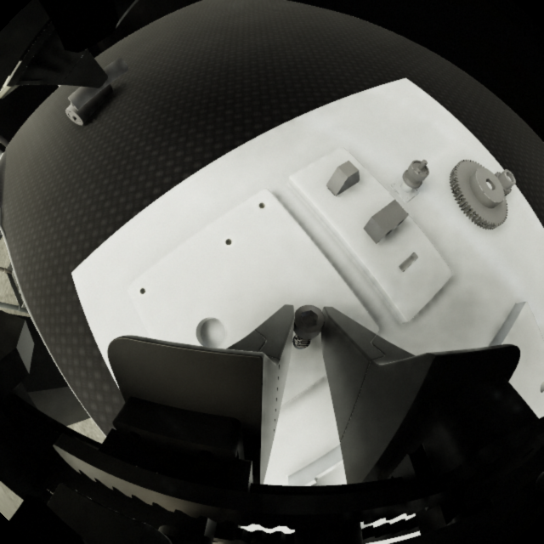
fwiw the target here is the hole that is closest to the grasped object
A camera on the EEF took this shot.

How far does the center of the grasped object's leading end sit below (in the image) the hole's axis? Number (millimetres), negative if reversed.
-0.5

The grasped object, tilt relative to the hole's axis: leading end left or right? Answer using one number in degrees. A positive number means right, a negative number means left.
-2

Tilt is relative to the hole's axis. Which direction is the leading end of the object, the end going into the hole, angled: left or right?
left

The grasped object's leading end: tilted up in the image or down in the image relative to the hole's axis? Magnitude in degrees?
Down, 21 degrees
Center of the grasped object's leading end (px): [302, 340]
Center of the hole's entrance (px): [301, 341]
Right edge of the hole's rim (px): [309, 340]
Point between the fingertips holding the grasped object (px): [306, 317]
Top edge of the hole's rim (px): [301, 332]
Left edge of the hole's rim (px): [292, 341]
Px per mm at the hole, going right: 1.9
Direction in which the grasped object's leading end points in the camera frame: [0.01, 0.57, 0.82]

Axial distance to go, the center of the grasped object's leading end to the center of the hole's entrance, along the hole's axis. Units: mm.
Can't tell exactly from nearly end-on: probably 2 to 16 mm. A look from the side would settle it.
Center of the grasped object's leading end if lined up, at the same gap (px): [302, 341]
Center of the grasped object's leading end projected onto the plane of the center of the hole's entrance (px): [301, 340]
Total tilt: 21 degrees
